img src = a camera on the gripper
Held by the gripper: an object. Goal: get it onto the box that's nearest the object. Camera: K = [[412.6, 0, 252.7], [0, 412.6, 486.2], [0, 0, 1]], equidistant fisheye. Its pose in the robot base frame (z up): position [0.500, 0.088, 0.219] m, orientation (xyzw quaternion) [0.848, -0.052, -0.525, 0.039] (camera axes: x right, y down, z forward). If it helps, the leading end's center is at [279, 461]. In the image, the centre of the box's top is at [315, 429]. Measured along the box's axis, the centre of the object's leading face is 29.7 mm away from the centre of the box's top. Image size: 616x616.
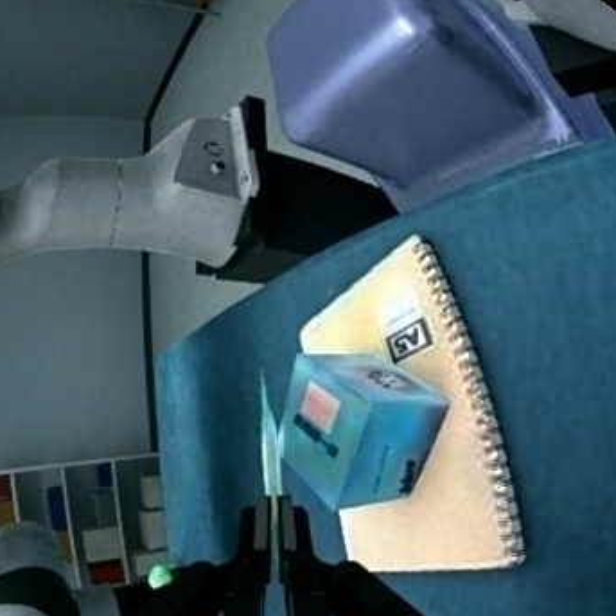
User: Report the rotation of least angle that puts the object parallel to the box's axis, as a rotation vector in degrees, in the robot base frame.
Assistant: [3, 28, 0]
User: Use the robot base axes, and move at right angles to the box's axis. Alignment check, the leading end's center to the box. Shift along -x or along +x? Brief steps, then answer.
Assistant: Move toward the bottom of the picture ≈ -16.4 mm, along [-0.09, -1.00, 0.00]
Move to the far side ≈ 4.6 mm, along [-1.00, 0.09, 0.00]
x: -16.4 × -0.09 + 4.6 × -1.0 = -3.1 mm
Answer: -x
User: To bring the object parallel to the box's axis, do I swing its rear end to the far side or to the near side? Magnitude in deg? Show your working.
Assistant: Leading end at [279, 461]
10 mm back along its center line: [261, 462]
If it were straight, that would be at [263, 462]
The difference has a component of 4.0 px to the far side
At about 0.85 px/mm, that's 4.0 / 0.85 = 4.7 mm
Its rear end leans asin(4.7 / 10) = 28° that way, so its leading end points to the near side
Answer: Near side, 28 deg
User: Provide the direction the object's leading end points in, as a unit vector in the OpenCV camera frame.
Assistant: [1.00, -0.08, -0.03]
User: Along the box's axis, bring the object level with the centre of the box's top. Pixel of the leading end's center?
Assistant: [321, 456]
